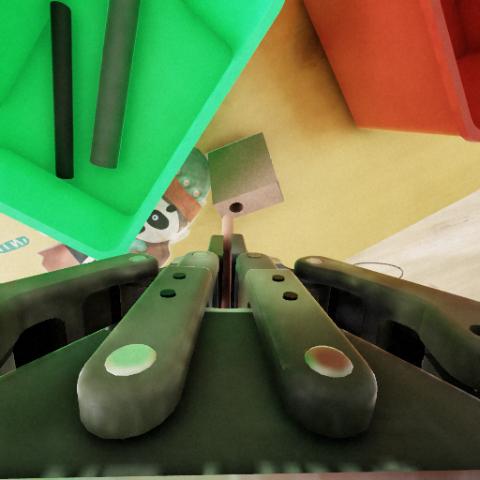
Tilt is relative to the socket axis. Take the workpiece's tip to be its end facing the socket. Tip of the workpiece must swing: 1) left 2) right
1

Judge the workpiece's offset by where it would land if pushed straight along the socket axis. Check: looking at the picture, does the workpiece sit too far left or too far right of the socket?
Too far left

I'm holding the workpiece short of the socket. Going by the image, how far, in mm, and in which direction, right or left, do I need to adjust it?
5.1 mm, right

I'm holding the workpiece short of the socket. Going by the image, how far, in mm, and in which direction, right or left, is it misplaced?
5.1 mm, left

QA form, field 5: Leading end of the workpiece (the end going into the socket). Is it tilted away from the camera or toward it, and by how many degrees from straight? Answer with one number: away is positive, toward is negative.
2.4°

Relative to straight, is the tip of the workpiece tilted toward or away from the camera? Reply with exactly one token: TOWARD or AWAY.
AWAY

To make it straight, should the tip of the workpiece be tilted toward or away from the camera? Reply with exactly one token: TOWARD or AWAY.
TOWARD
